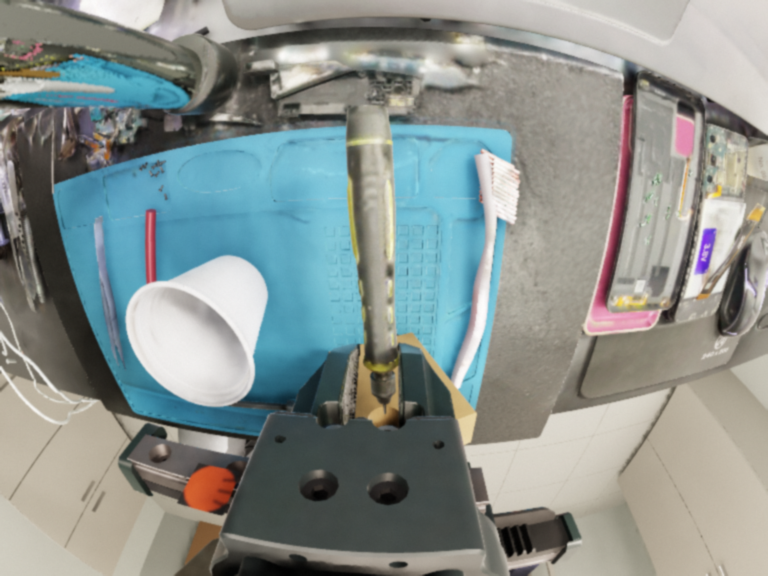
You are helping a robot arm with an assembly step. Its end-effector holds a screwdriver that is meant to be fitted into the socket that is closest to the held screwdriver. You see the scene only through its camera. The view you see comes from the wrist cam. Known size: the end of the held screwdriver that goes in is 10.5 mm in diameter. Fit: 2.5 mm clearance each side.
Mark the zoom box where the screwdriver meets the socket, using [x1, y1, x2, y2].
[300, 310, 440, 450]
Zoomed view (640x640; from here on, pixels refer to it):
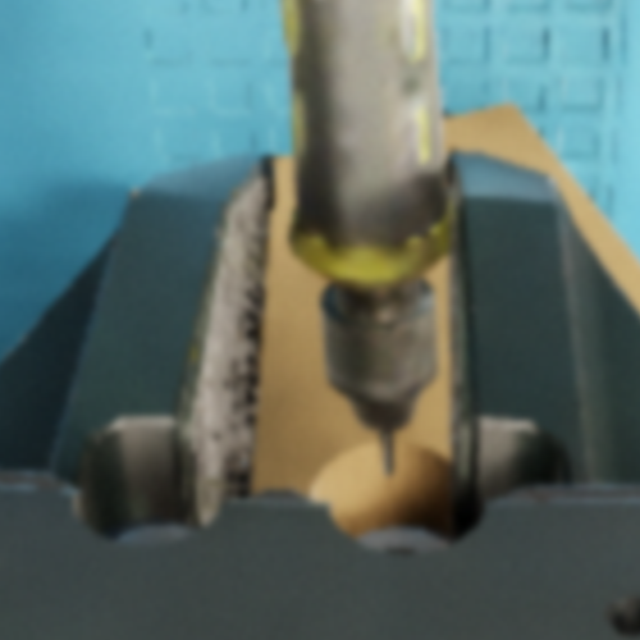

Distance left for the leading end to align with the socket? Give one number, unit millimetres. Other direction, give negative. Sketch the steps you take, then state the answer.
Leading end at (389, 474), socket at (389, 497)
Gap along the axis ≈ 3.6 mm
Pushed straight in, it lands at (390, 498)
Its miss has a component of 1.6 px right
Scale that way ≈ 10.13 px/mm
Offset = 1.6 / 10.13 = 0.2 mm
Final answer: 0.2

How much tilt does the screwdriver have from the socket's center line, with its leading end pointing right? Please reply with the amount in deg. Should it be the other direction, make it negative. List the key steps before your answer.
Leading end at (389, 474)
30 mm back along its center line: (372, 212)
If it were straight, that would be at (374, 239)
The difference has a component of 0.8 px left
At about 11.57 px/mm, that's 0.8 / 11.57 = 0.1 mm
Its rear end leans asin(0.1 / 30) = 0° that way
Final answer: 0

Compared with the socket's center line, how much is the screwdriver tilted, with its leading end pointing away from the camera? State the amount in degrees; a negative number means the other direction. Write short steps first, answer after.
Leading end at (389, 474)
30 mm back along its center line: (372, 212)
If it were straight, that would be at (374, 239)
The difference has a component of 29.5 px away from the camera
At about 7.12 px/mm, that's 29.5 / 7.12 = 4.1 mm
Its rear end leans asin(4.1 / 30) = 8° that way, so its leading end points towards the camera
Final answer: -8
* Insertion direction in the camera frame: [0.04, 0.90, 0.44]
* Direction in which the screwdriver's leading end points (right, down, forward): [0.05, 0.95, 0.31]
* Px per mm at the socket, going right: 10.1
